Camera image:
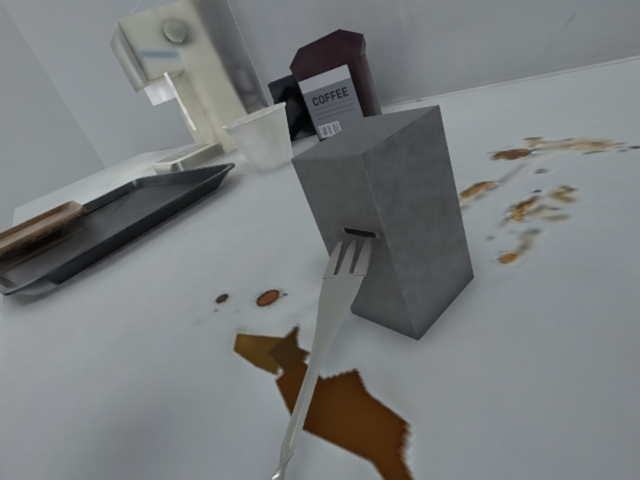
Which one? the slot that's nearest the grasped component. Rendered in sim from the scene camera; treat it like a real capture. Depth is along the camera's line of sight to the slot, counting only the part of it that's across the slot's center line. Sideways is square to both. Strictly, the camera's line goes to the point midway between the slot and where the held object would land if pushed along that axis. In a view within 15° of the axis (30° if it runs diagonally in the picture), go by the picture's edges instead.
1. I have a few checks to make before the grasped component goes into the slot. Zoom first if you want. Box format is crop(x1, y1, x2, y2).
crop(170, 160, 420, 410)
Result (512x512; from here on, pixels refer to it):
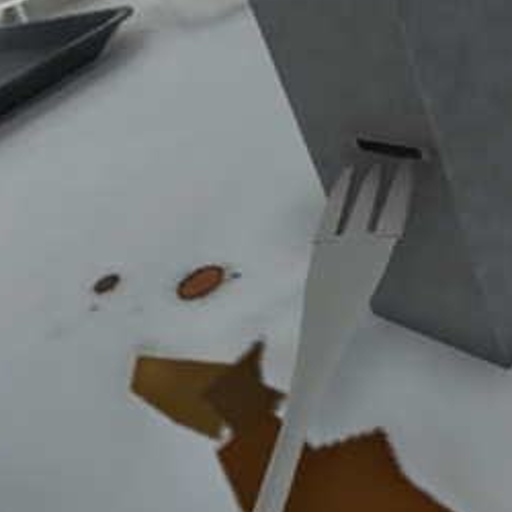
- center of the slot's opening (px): [388, 150]
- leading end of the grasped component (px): [378, 167]
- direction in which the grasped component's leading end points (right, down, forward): [0.29, -0.70, 0.65]
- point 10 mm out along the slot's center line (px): [351, 179]
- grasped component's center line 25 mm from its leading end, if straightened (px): [276, 248]
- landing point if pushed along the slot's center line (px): [396, 152]
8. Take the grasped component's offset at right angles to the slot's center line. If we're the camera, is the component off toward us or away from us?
toward us
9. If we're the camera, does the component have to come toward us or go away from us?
away from us
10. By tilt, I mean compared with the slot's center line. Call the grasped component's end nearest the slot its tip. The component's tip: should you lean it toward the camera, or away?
toward
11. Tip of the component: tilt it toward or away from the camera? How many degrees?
Toward, 15°
